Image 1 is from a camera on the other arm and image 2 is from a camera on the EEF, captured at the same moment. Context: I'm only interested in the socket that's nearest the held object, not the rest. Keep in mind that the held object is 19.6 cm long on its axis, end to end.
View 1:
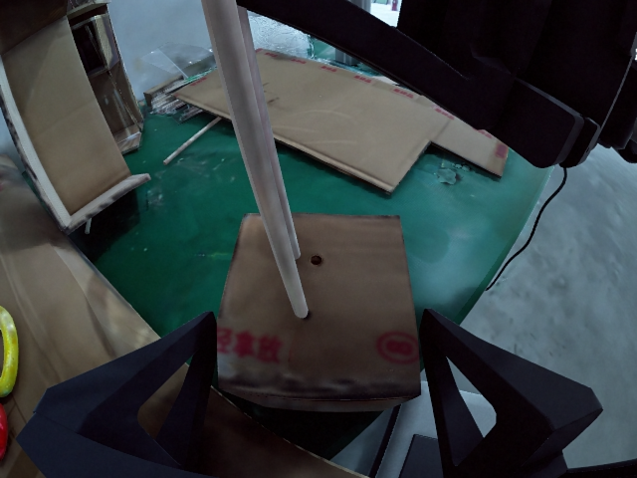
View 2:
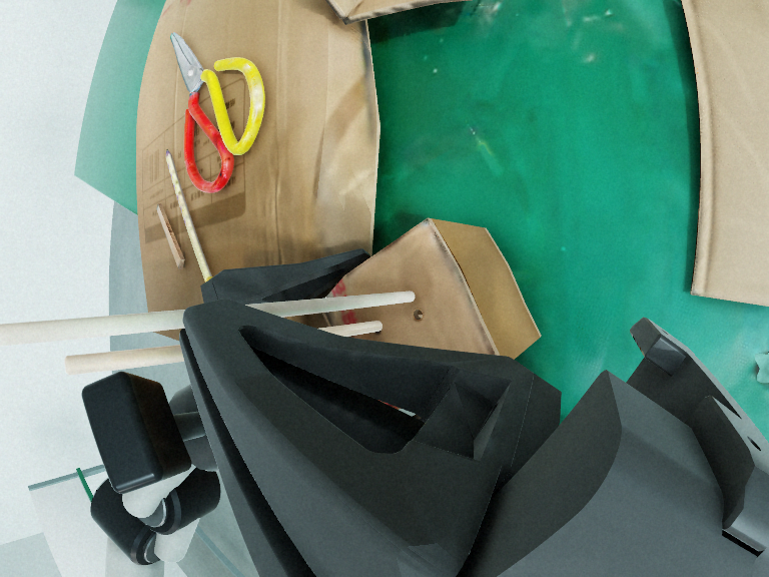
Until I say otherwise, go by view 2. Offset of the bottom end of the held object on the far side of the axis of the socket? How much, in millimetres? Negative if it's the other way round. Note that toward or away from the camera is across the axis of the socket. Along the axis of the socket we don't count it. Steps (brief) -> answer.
View 2: leading end at (411,296), socket at (417,314)
View 1: leading end at (294,255), socket at (316,260)
Let g be the gap along the axis, d the offset away from view 2's camera, and s the offset downward in view 2
s ≈ -8.5 mm
In view 2 it looks 0.5 mm out along the axis: 0.5 g + 0.87 d + 0.04 s = 0.5
In view 1 it looks 2.0 mm out along the axis: 0.58 g - 0.78 d - 0.26 s = 2.0
Solving: g = 0.5 mm, d = 0.7 mm
So: 0.7
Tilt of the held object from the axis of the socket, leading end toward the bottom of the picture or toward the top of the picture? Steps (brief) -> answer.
Leading end at (411,296)
50 mm back along its center line: (329,304)
If it were straight, that would be at (337,310)
The difference has a component of 8.0 px toward the top of the picture
At about 2.99 px/mm, that's 8.0 / 2.99 = 2.7 mm
Its back end leans asin(2.7 / 50) = 3° that way, so its leading end points toward the bottom of the picture
So: down
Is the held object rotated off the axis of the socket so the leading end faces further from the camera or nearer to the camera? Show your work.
Leading end at (411,296)
50 mm back along its center line: (329,304)
If it were straight, that would be at (337,310)
The difference has a component of 5.9 px further from the camera
At about 2.22 px/mm, that's 5.9 / 2.22 = 2.7 mm
Its back end leans asin(2.7 / 50) = 3° that way, so its leading end points nearer to the camera
So: nearer
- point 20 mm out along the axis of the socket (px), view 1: (314,225)
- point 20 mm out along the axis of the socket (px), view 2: (393,321)
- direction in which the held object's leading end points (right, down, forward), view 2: [0.60, -0.04, 0.80]
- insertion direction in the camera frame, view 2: [0.55, -0.08, 0.83]
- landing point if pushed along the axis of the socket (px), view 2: (412,296)
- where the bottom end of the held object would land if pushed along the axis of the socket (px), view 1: (294,256)
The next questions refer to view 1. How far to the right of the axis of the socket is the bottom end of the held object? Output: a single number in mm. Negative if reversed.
-8.2
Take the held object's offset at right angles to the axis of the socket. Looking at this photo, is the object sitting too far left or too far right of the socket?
It's sitting too far left.
